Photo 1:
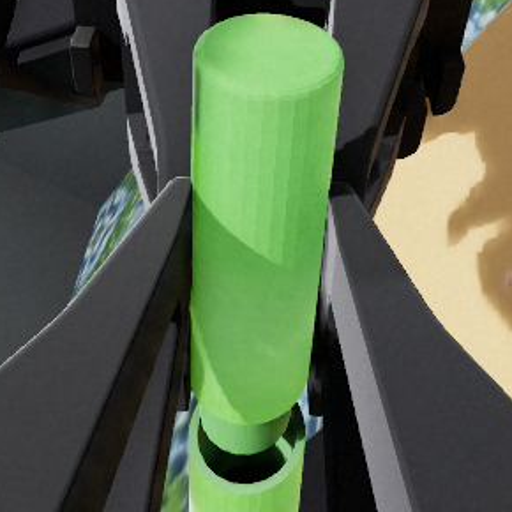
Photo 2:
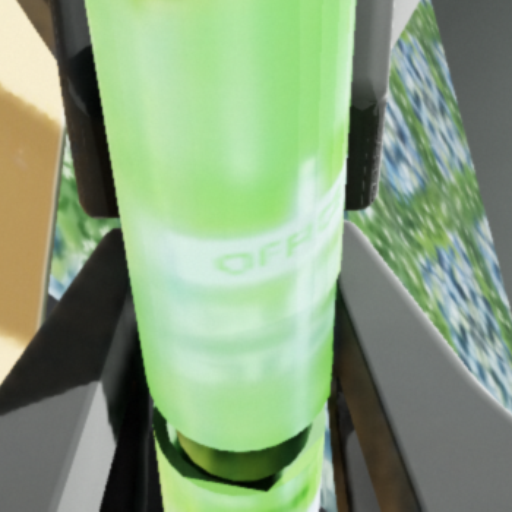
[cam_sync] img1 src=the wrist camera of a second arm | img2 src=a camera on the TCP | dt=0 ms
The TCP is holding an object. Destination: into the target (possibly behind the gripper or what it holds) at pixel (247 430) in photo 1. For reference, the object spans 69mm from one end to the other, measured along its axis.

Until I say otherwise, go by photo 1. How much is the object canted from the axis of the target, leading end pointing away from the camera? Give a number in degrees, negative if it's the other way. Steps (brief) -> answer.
If it were straight, the object would be seen about 33° from end-on
It's seen about 34° from end-on
Its back end leans 34 - 33 = 1° away from the camera, so its leading end points towards the camera
Final answer: -1

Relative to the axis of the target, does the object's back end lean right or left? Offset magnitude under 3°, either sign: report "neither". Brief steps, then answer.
Leading end at (245, 408)
50 mm back along its center line: (262, 164)
If it were straight, that would be at (256, 168)
The difference has a component of 5.7 px right
At about 7.43 px/mm, that's 5.7 / 7.43 = 0.8 mm
Its back end leans asin(0.8 / 50) = 1° that way, so its leading end points left
Final answer: neither

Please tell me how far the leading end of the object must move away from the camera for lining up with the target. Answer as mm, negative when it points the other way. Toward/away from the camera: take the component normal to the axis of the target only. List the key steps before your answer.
Photo 1: leading end at (245, 408), target at (247, 430)
Photo 2: leading end at (243, 414), target at (239, 412)
Let g be the gap along the axis, d the offset away from photo 1's camera, and s the offset to the right in photo 1
s ≈ -0.4 mm
In photo 1 it looks 3.0 mm out along the axis: 0.53 g + 0.85 d = 3.0
In photo 2 it looks -0.2 mm out along the axis: 0.5 g - 0.87 d - 0.02 s = -0.2
Solving: g = 2.7 mm, d = 1.8 mm
Final answer: -1.8
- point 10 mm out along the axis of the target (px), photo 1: (249, 389)
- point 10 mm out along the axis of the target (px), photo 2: (237, 361)
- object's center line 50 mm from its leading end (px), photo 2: (225, 79)
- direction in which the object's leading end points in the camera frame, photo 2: [0.05, 0.73, 0.68]
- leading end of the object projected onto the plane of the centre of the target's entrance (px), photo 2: (243, 427)
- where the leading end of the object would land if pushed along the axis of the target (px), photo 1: (245, 419)

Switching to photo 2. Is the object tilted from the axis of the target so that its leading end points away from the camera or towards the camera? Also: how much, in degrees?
away, 1°

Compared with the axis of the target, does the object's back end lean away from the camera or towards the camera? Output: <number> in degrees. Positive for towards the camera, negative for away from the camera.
1

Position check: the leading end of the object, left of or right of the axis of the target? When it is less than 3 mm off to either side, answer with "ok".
ok

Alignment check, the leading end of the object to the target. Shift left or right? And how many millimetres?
left, 0.4 mm
